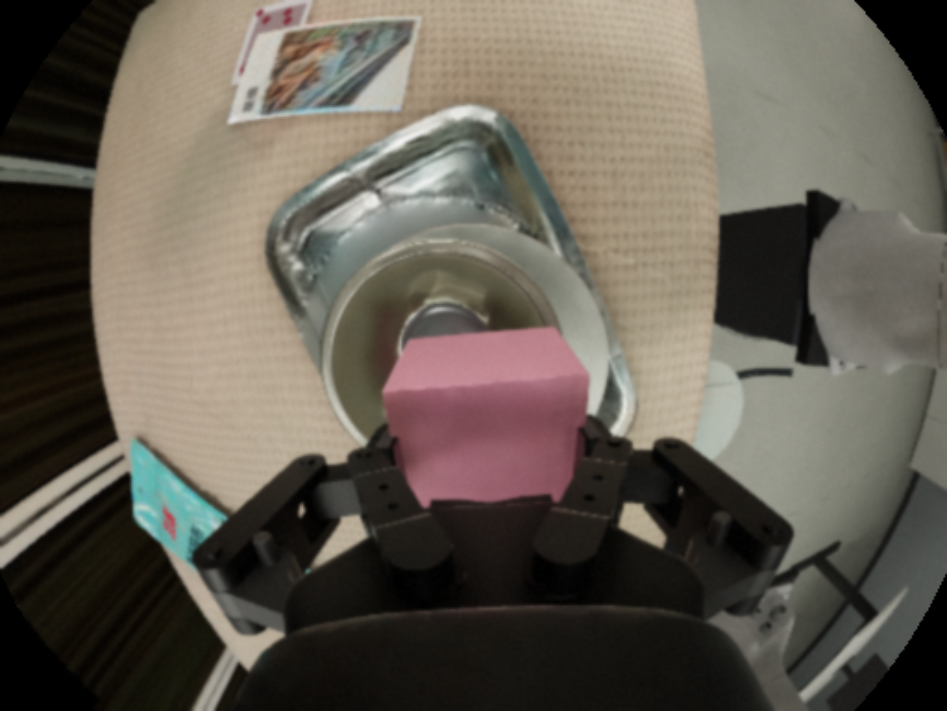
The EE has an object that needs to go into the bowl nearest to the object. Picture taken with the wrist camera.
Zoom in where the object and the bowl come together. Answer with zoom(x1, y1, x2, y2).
zoom(300, 130, 830, 660)
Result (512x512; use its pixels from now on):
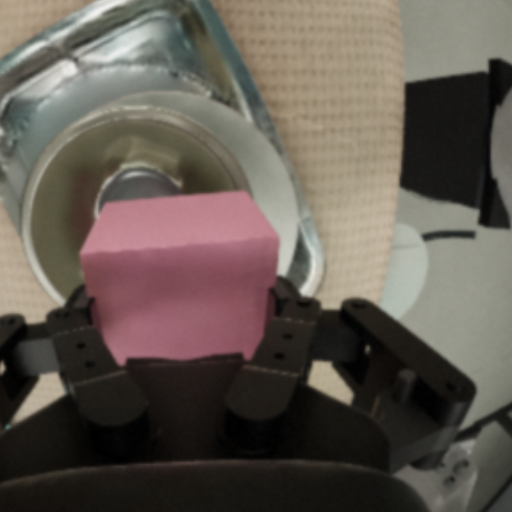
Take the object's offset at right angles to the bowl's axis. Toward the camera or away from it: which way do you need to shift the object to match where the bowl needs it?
Toward
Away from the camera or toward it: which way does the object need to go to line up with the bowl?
toward
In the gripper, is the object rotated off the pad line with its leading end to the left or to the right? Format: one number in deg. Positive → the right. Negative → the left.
-1
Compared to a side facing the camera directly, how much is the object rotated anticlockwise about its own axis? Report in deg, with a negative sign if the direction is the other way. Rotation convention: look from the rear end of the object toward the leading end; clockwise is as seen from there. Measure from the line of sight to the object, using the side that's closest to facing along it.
0
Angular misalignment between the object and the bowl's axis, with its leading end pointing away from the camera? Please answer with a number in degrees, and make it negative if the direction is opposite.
-8
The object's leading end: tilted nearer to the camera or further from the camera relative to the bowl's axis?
nearer
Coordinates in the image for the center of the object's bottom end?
[178, 259]
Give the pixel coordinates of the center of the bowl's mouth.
[134, 231]
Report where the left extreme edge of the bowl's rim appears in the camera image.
[28, 220]
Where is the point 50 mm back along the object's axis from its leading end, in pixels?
[182, 317]
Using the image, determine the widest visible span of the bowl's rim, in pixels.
218 px
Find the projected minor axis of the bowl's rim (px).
210 px
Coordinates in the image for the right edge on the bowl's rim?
[244, 240]
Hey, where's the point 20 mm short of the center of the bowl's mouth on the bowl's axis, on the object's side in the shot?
[130, 241]
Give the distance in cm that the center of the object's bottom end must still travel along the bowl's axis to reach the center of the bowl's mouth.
Unclear at this size: probably 0.2 to 2.2 cm. A closer look would help.
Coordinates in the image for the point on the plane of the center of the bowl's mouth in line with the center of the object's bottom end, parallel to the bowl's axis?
[178, 252]
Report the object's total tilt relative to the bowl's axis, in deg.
8°
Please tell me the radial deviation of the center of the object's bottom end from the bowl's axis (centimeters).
2.7 cm
